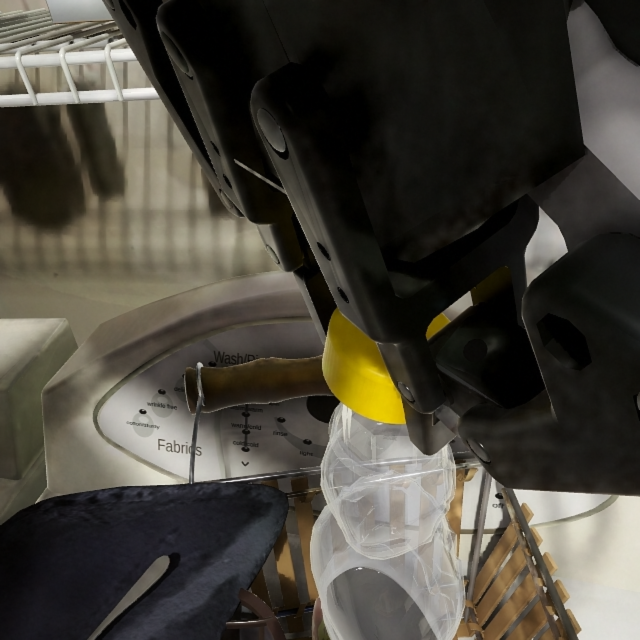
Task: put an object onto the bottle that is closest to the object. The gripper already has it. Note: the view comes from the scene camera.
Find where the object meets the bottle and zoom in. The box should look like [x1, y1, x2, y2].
[280, 260, 520, 500]
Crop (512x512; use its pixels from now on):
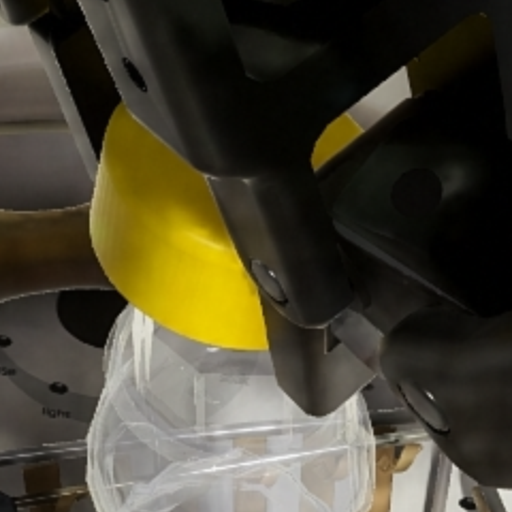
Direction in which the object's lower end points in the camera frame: [-0.13, 0.75, 0.65]
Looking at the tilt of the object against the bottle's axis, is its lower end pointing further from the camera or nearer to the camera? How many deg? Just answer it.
Further, 3°
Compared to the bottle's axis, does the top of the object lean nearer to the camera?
Yes
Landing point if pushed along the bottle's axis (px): (225, 290)
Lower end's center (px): (224, 239)
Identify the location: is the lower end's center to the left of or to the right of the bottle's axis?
Left
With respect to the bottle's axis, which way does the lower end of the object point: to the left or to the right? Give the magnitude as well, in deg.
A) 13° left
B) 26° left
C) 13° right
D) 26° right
A
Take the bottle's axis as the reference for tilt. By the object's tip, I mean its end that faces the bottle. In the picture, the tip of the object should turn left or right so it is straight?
right
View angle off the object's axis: 46°
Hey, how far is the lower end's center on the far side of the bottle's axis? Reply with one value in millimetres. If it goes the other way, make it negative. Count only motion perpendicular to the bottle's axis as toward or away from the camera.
2
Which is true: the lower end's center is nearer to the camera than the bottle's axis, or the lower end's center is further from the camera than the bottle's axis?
Further
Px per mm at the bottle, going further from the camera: 5.5
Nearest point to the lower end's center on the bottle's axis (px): (244, 248)
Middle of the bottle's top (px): (244, 300)
